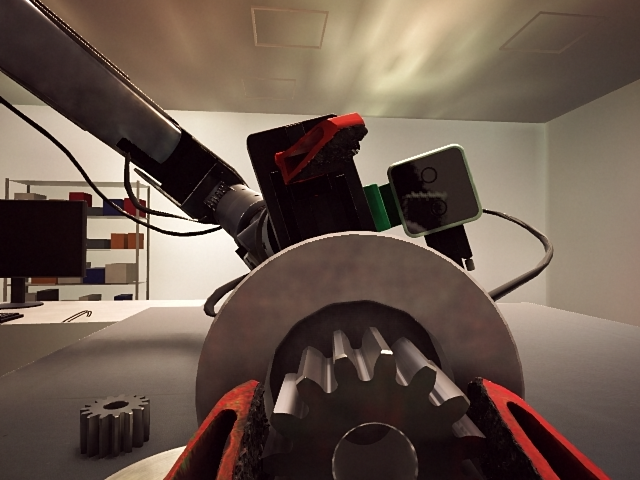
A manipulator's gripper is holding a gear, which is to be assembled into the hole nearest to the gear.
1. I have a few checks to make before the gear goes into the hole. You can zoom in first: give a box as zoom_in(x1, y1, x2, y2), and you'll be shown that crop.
zoom_in(180, 140, 520, 480)
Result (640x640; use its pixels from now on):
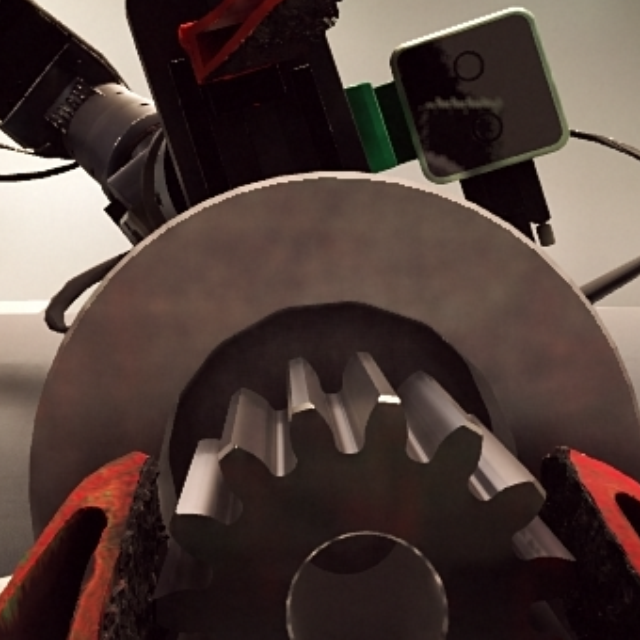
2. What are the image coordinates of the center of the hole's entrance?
[337, 482]
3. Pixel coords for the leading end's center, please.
[344, 513]
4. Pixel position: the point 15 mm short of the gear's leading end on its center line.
[356, 566]
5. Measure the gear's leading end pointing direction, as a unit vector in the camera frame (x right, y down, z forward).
[0.02, 0.03, 1.00]
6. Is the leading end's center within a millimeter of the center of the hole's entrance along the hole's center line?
yes
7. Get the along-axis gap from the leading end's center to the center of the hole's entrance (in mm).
1
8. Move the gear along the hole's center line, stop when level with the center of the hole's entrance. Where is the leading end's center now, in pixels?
[343, 511]
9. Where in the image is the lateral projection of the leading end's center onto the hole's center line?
[337, 484]
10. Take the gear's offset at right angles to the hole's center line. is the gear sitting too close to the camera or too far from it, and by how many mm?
too far from the camera, 4 mm
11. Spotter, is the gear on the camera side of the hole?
No
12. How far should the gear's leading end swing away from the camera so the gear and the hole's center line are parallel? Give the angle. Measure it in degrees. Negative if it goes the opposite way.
-1
